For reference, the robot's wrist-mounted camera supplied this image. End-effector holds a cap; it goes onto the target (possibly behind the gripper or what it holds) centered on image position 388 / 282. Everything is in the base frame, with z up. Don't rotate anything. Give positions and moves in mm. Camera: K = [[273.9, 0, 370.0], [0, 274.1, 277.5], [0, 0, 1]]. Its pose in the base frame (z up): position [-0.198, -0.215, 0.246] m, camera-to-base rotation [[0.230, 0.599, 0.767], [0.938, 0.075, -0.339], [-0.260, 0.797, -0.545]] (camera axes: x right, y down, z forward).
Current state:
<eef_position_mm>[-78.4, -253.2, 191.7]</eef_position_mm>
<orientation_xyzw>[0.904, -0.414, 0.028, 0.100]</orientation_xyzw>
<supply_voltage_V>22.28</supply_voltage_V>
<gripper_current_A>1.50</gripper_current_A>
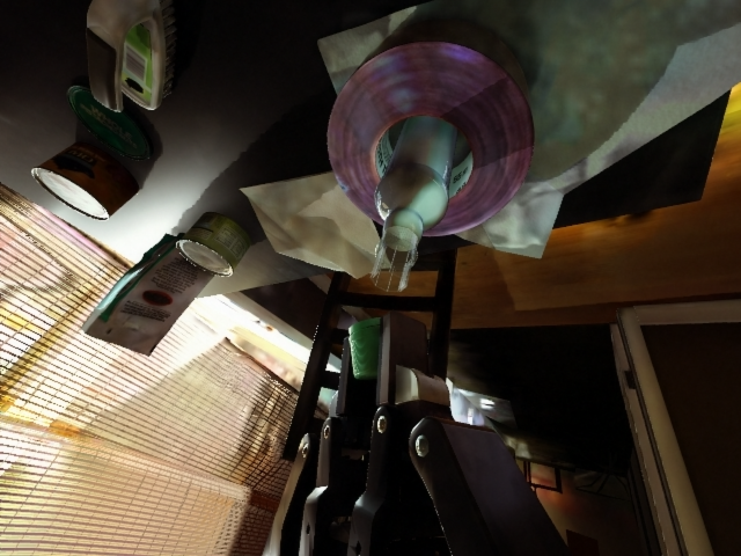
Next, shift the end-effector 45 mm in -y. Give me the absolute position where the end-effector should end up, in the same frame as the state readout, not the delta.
[-78.4, -298.2, 191.7]
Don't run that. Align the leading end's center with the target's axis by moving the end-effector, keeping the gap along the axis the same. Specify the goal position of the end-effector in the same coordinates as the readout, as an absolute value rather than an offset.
[-74.5, -253.8, 191.7]
